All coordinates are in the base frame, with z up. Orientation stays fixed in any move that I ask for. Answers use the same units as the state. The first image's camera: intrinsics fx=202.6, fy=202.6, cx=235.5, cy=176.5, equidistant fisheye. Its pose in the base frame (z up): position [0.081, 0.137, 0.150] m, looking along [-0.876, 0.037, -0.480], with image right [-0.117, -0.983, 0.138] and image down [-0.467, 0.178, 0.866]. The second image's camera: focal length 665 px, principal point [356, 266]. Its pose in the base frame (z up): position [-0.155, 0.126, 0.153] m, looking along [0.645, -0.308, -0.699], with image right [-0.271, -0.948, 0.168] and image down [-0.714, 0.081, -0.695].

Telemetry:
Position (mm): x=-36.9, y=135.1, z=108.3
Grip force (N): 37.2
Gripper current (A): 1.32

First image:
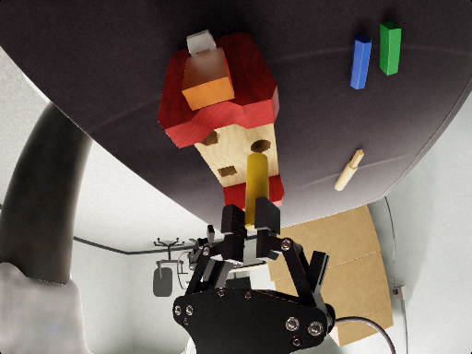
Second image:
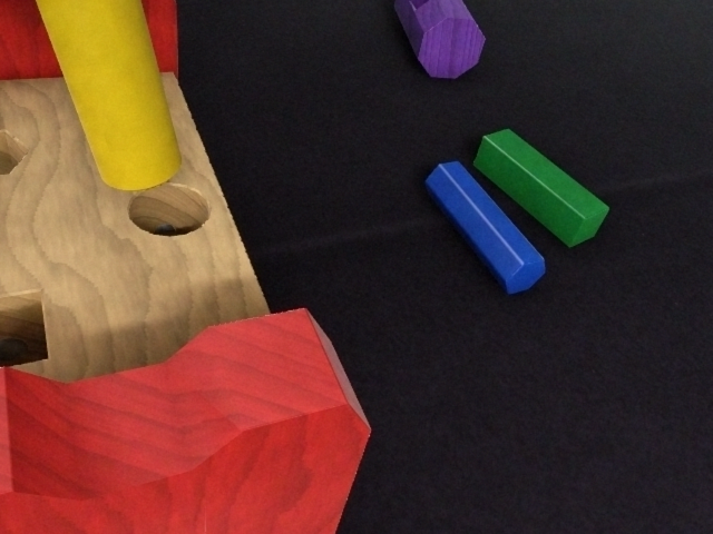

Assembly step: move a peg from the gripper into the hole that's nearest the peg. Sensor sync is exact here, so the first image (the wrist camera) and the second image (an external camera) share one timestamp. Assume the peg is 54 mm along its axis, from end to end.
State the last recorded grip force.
37.2 N

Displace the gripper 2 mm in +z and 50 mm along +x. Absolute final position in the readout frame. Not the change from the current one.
x=13.1, y=135.1, z=110.3
